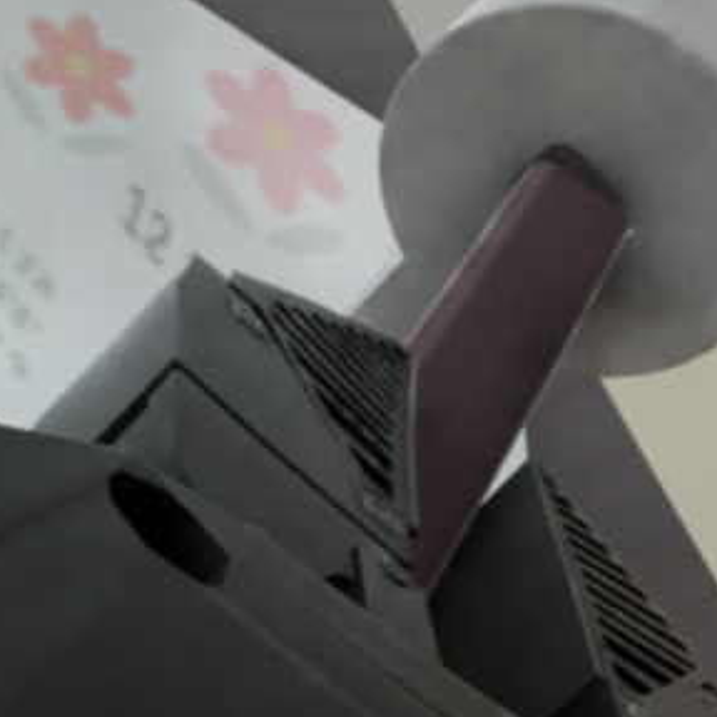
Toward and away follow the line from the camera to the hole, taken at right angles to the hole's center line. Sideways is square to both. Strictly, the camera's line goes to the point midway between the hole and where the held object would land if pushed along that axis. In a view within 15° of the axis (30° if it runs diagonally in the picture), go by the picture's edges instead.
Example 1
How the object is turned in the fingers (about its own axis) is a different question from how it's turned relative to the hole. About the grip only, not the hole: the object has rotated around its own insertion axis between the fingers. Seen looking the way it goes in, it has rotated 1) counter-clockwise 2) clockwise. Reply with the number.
1

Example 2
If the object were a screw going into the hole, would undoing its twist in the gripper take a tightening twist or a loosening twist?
It would take a tightening twist of 9 degrees.

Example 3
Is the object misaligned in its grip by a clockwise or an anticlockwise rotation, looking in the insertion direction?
Anticlockwise

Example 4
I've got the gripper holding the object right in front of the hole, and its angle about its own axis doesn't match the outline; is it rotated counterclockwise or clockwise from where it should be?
It's rotated 11° counterclockwise from where it should be.

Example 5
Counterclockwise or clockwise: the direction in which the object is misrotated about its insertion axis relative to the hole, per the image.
counterclockwise

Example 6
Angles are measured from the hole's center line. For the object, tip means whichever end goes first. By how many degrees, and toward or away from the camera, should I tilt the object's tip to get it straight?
5 degrees, away from the camera.
